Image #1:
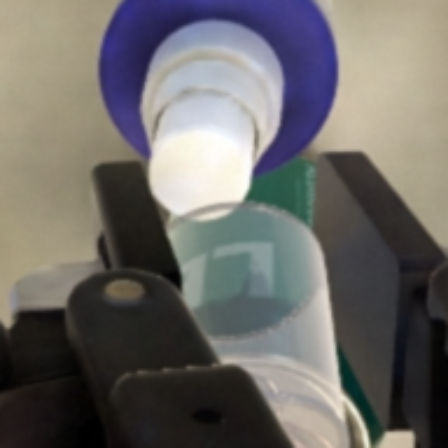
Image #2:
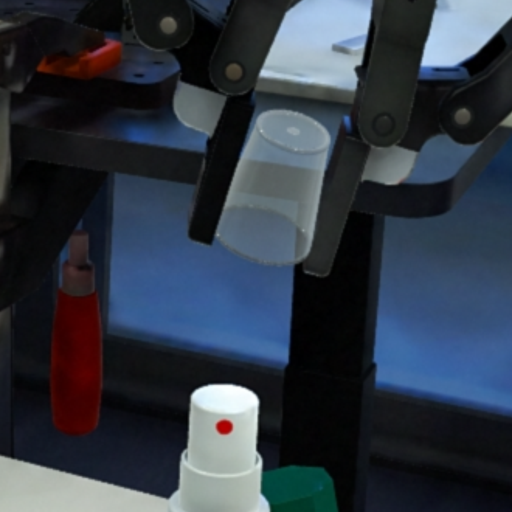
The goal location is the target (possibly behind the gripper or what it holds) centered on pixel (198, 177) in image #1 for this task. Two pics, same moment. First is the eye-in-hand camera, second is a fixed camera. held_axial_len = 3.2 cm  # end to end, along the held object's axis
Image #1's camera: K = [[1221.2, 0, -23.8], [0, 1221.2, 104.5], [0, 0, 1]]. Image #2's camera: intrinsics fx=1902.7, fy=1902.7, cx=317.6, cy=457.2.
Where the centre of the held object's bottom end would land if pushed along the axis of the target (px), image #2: [251, 390]
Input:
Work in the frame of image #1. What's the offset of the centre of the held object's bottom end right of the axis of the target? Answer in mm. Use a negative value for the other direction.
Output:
6.4
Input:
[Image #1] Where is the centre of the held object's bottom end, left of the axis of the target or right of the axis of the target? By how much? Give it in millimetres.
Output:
6.4 mm right
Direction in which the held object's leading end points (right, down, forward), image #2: [-0.27, 0.75, 0.61]
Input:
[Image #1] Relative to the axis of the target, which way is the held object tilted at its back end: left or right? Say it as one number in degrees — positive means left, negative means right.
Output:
-12
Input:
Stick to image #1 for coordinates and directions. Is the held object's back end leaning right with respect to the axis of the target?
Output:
Yes
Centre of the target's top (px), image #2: [224, 397]
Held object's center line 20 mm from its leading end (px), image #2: [281, 169]
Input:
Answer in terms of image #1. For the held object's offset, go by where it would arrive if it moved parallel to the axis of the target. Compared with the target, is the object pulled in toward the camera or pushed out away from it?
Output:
Pulled in
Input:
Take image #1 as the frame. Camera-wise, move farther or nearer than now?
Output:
Farther
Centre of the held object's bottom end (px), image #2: [261, 235]
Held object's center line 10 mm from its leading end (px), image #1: [240, 323]
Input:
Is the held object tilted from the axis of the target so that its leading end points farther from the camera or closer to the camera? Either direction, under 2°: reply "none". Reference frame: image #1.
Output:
Closer
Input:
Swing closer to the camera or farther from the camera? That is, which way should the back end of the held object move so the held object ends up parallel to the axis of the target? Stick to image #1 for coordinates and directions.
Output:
Closer
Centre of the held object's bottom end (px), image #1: [229, 273]
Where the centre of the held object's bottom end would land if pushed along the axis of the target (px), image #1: [240, 150]
